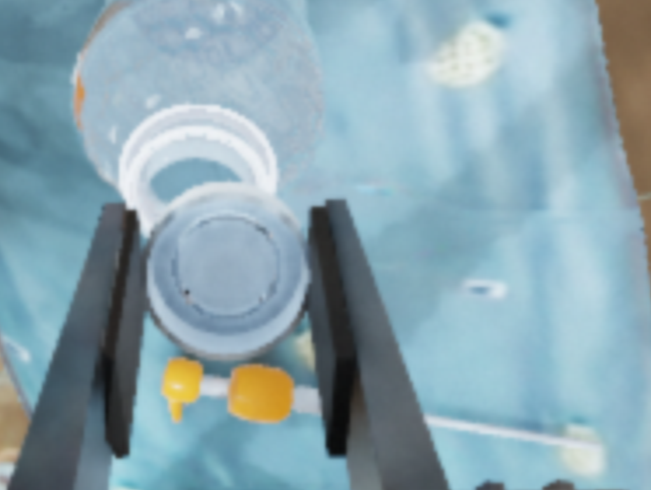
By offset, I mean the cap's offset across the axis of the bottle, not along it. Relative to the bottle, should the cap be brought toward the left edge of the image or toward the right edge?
It should be brought toward the left edge.
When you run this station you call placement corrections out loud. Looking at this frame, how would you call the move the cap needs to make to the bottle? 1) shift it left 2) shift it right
1
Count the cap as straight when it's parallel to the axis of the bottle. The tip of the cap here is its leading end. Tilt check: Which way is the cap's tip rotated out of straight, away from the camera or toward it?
The tip is rotated 18° away from the camera.
